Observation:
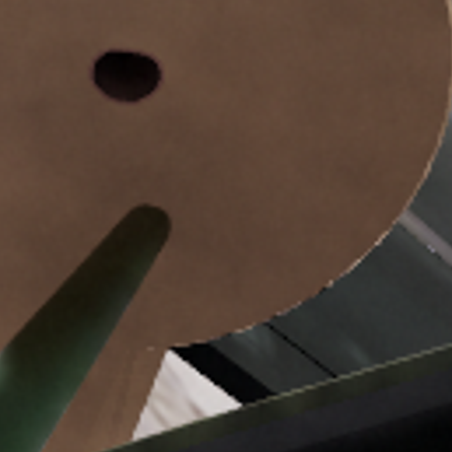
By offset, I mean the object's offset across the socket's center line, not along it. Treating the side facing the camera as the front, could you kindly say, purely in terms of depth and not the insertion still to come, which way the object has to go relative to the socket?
Toward the front

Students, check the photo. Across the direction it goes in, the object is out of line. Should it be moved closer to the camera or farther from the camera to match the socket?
Closer

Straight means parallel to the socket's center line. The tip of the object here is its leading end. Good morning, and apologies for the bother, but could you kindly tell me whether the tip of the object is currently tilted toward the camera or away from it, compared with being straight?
Away

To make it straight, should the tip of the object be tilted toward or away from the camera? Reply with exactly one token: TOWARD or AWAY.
TOWARD

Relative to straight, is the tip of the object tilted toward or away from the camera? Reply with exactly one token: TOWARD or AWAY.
AWAY

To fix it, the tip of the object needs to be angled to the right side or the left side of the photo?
It needs to be angled to the left side.

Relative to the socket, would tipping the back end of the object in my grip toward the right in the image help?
Yes

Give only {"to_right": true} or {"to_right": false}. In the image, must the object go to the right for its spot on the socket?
{"to_right": false}
